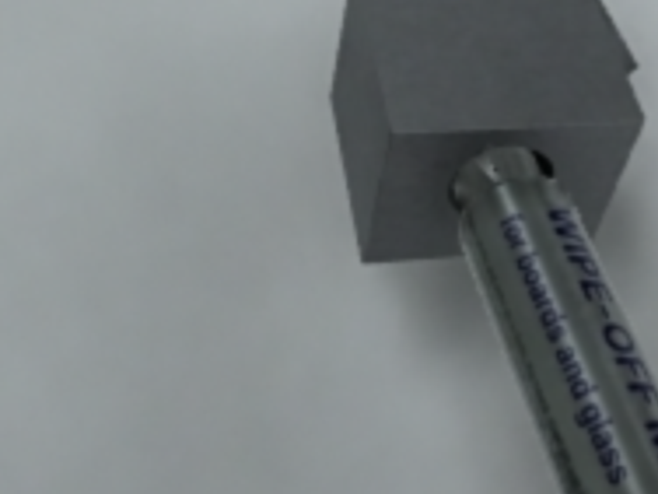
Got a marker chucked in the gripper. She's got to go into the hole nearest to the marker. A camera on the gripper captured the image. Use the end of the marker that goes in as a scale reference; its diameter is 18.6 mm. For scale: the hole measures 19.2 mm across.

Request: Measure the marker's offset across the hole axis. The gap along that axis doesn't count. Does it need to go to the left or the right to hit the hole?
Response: right
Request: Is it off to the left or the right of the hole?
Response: left
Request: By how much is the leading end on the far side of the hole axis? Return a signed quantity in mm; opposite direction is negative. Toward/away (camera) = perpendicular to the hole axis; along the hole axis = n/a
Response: -13
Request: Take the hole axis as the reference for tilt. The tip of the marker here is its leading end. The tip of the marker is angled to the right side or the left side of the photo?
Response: It is angled to the left side.
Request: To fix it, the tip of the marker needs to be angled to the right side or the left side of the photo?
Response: It needs to be angled to the right side.
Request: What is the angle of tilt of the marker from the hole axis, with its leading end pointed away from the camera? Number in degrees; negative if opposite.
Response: 1
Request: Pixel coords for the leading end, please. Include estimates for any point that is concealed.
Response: (484, 149)
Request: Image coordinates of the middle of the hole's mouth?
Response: (501, 184)
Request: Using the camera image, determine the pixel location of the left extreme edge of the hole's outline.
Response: (448, 200)
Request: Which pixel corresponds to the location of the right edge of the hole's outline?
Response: (553, 168)
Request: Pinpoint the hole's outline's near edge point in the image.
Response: (492, 152)
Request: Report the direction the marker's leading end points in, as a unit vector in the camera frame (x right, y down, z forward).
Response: [-0.35, -0.67, 0.65]
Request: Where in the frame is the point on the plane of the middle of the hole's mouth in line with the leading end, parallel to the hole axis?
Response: (482, 142)
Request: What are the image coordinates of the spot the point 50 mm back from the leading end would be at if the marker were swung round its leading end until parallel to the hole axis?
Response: (564, 424)
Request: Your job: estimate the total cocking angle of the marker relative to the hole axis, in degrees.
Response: 6 degrees
